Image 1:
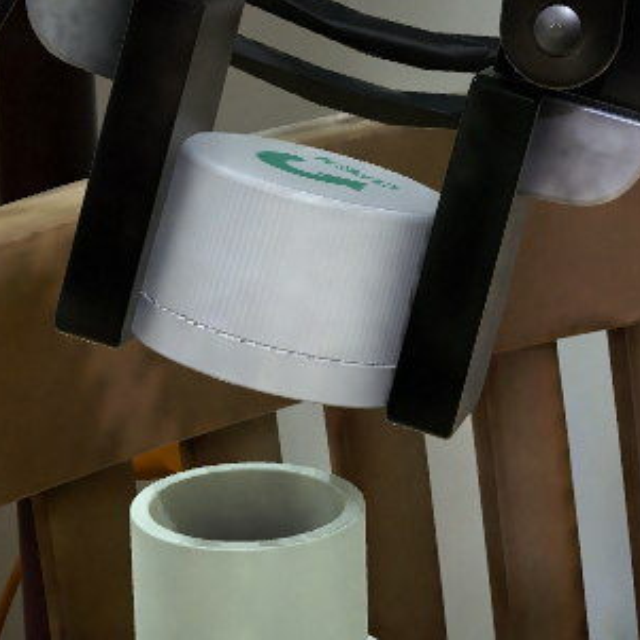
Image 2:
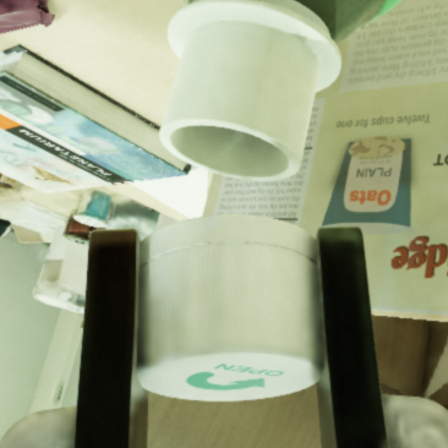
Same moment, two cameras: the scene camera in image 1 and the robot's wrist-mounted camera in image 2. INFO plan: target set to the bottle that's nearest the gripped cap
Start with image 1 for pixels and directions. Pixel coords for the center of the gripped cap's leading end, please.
(270, 360)
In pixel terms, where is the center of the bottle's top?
(247, 503)
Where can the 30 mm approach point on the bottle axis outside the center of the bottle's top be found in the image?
(238, 235)
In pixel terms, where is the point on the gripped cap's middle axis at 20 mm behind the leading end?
(317, 177)
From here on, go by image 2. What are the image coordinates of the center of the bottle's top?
(229, 153)
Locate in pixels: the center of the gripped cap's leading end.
(227, 254)
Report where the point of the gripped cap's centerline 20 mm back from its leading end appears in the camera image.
(230, 374)
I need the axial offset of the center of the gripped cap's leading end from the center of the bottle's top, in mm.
17 mm
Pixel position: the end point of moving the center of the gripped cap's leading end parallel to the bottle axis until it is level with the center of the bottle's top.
(249, 161)
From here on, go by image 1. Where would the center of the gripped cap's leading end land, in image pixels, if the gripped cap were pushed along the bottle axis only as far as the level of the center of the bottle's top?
(275, 512)
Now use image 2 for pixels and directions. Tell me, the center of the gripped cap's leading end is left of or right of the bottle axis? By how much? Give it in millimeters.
Right, 4 mm
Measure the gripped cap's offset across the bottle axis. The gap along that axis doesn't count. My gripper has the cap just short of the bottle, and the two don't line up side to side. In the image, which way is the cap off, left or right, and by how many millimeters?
Right, 4 mm
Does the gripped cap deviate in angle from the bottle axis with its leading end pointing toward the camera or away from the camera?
Away
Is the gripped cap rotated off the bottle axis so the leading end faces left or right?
Left
